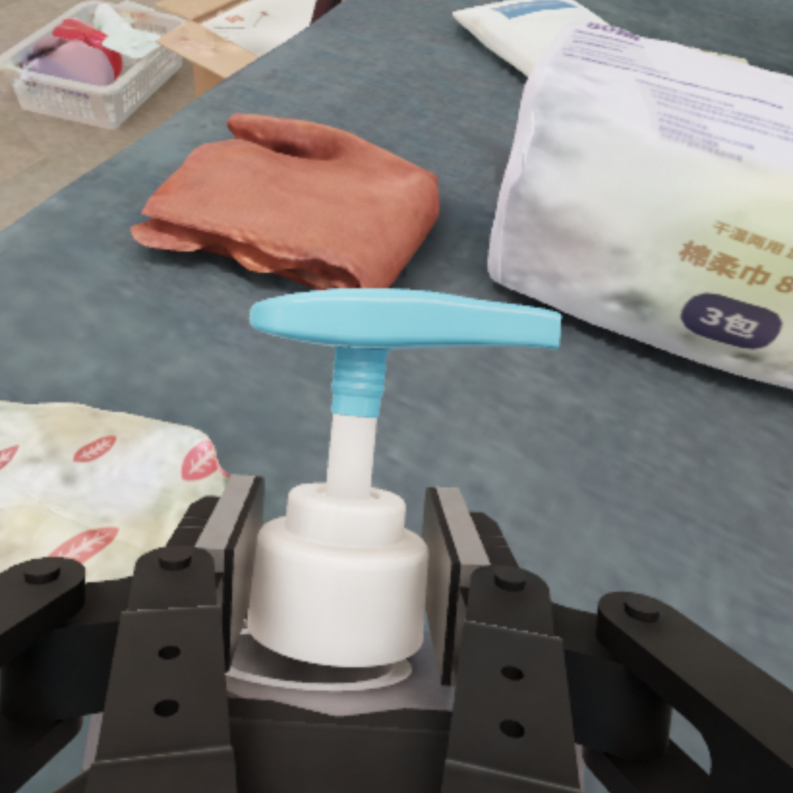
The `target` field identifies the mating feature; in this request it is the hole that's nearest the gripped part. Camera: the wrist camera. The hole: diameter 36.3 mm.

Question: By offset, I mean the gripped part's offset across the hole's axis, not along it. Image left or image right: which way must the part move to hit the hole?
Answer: Image left
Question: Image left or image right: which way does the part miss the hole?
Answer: Image right
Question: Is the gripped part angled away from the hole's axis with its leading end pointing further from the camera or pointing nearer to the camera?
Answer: further
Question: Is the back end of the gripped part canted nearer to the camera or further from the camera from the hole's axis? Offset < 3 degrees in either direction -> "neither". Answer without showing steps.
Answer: nearer
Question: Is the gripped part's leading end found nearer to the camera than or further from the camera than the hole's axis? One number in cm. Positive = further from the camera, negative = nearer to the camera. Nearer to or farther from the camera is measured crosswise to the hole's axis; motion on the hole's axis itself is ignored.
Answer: +0.04
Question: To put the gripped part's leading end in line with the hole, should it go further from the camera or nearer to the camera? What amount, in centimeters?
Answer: nearer, 0.04 cm
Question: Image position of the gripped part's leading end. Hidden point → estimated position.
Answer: (334, 628)
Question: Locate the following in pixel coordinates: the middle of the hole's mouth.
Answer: (302, 654)
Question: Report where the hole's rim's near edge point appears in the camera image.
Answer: (297, 682)
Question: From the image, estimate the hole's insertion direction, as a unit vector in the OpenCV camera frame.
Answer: [-0.10, 0.97, -0.23]
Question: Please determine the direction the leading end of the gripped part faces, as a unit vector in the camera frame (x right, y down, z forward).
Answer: [-0.10, 0.99, -0.08]
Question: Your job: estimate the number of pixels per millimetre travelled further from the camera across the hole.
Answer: 1.3
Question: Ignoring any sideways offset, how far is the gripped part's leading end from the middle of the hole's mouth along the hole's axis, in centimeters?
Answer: 0.55 cm
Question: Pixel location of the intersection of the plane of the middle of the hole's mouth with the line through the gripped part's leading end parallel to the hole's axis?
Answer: (332, 657)
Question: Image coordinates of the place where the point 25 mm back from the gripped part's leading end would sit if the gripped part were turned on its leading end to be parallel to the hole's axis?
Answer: (346, 500)
